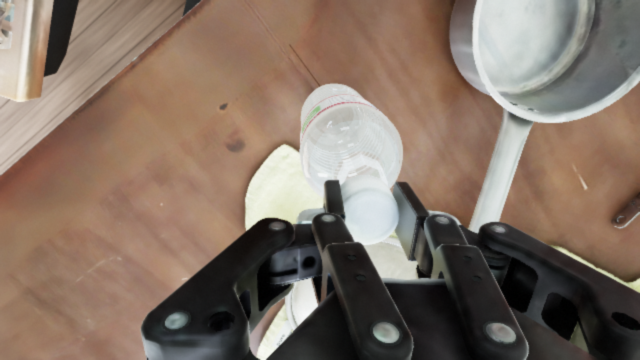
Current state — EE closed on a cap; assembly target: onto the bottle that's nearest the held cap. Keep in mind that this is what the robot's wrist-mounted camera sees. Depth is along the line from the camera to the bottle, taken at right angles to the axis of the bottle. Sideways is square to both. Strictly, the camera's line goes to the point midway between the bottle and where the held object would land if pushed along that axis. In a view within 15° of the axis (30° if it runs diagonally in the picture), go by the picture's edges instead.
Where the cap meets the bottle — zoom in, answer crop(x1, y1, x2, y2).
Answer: crop(300, 120, 430, 250)
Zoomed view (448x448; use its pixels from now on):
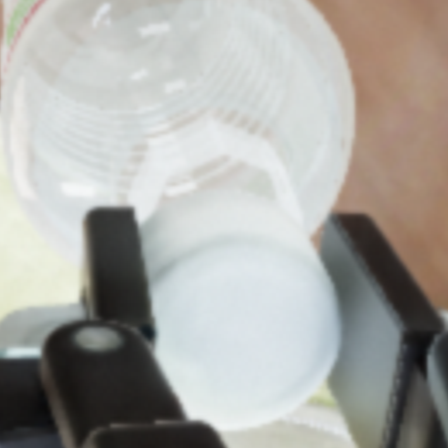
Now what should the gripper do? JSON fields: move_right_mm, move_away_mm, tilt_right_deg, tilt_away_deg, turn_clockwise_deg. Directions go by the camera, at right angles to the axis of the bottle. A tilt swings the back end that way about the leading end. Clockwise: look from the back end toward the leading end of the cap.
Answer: {"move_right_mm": 4.1, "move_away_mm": -7.3, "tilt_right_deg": 0, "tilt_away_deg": 0, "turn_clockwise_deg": 0}
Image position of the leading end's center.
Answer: (215, 285)
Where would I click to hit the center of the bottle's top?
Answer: (221, 225)
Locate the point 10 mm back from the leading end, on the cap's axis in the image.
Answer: (226, 315)
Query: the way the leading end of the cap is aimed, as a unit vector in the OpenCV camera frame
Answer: [-0.04, -0.36, 0.93]
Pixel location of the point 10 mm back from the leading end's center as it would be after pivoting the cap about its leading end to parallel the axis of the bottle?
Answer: (226, 315)
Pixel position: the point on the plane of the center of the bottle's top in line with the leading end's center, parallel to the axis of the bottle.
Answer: (212, 277)
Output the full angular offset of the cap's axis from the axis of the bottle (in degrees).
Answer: 0
